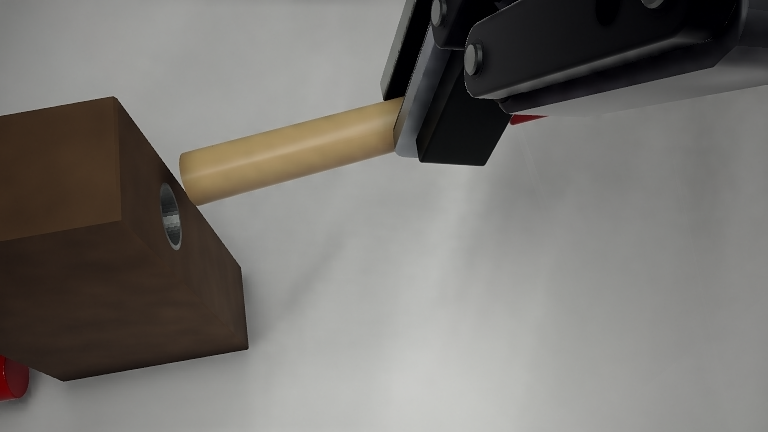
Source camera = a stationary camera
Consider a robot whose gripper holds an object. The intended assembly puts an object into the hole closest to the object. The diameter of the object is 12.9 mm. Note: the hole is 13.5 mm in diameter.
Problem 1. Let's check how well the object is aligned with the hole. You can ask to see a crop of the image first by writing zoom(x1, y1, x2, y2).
zoom(110, 0, 440, 330)
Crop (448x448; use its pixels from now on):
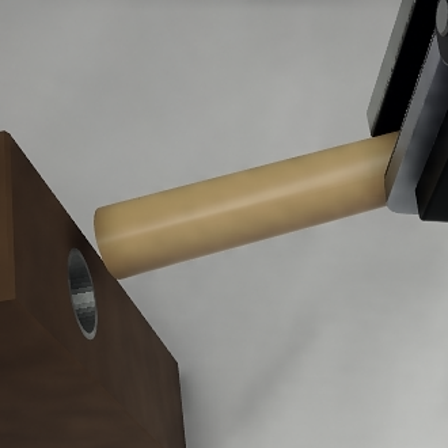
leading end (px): (110, 243)
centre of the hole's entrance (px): (82, 293)
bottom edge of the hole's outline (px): (90, 333)
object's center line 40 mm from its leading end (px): (332, 184)
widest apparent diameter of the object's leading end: 75 px
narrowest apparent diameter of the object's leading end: 25 px
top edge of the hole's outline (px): (75, 253)
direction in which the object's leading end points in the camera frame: [-0.96, 0.24, 0.11]
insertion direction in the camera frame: [-0.99, 0.17, 0.00]
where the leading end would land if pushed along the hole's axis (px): (82, 248)
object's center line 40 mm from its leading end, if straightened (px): (338, 203)
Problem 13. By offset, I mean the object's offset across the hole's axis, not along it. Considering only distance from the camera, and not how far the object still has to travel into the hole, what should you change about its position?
Move it closer to the camera
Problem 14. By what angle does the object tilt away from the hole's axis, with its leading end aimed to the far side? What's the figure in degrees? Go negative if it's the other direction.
6
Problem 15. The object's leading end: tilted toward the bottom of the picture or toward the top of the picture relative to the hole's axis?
down
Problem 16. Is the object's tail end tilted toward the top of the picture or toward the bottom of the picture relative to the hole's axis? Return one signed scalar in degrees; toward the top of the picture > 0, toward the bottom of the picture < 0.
5
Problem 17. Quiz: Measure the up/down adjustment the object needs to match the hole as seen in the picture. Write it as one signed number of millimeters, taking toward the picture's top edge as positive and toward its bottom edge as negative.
-8 mm
